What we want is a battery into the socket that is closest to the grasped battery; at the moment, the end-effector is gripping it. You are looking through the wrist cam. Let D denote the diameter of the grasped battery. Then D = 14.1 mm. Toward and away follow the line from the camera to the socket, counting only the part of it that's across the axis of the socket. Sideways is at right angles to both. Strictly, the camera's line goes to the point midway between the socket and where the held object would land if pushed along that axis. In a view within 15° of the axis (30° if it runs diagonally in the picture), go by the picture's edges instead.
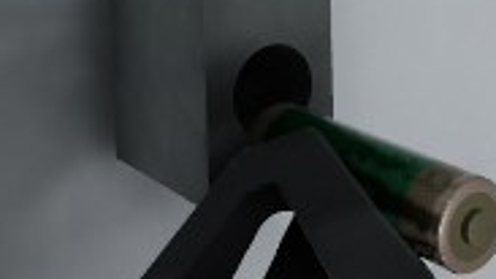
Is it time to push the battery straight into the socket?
No. Shift the battery 7.7 mm toward the top of the picture and 4.1 mm nearer to the camera. Then slide it straight in.
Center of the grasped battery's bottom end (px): (276, 140)
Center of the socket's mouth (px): (273, 91)
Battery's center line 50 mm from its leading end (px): (479, 228)
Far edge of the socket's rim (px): (307, 106)
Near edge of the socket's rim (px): (237, 75)
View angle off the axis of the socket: 37°
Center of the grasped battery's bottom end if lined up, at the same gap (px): (276, 92)
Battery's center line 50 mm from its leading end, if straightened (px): (478, 229)
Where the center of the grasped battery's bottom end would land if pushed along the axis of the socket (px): (274, 138)
